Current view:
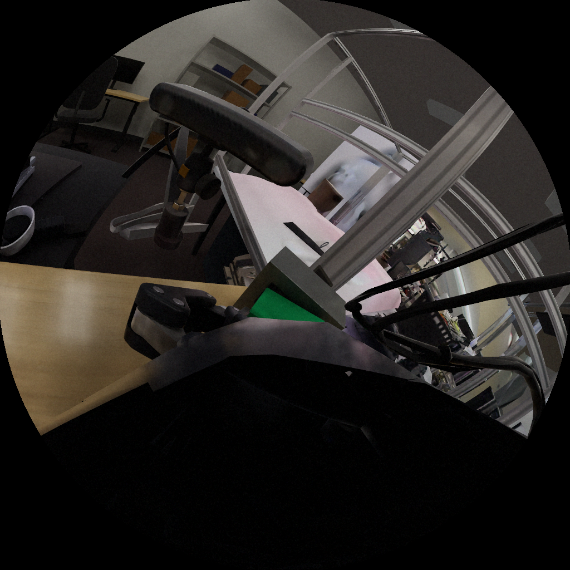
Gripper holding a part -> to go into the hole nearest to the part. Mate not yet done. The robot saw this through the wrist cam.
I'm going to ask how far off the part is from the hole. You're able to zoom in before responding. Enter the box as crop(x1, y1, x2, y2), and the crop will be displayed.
crop(230, 230, 360, 360)
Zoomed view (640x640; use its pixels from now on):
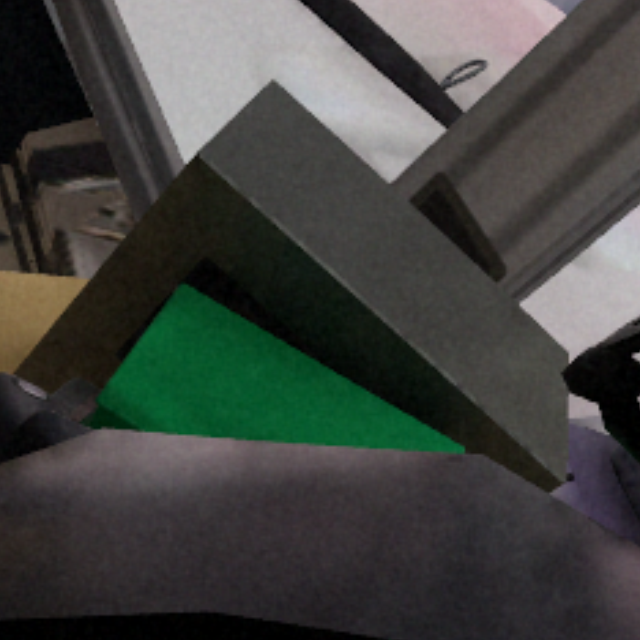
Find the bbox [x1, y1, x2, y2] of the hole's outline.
[113, 255, 452, 548]
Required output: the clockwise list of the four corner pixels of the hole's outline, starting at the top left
(205, 255), (452, 470), (343, 548), (113, 355)
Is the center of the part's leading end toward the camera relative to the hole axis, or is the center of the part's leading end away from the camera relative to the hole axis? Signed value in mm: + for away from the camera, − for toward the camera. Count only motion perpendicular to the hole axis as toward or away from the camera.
-2.2
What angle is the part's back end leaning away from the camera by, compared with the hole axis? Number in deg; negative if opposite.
4
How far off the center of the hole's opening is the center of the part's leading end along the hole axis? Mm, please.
2.5 mm
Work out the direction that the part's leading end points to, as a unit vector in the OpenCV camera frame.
[0.29, -0.49, 0.82]
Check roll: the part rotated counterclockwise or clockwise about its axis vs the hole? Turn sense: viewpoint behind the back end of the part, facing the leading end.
counterclockwise
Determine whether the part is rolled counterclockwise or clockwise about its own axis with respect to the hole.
counterclockwise
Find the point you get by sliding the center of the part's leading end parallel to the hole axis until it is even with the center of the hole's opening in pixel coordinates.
(293, 410)
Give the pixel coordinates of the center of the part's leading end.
(290, 417)
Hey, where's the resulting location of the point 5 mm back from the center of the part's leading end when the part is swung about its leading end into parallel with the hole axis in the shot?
(284, 431)
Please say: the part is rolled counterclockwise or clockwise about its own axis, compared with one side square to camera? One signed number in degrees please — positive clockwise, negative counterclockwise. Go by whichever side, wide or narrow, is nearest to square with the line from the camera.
8
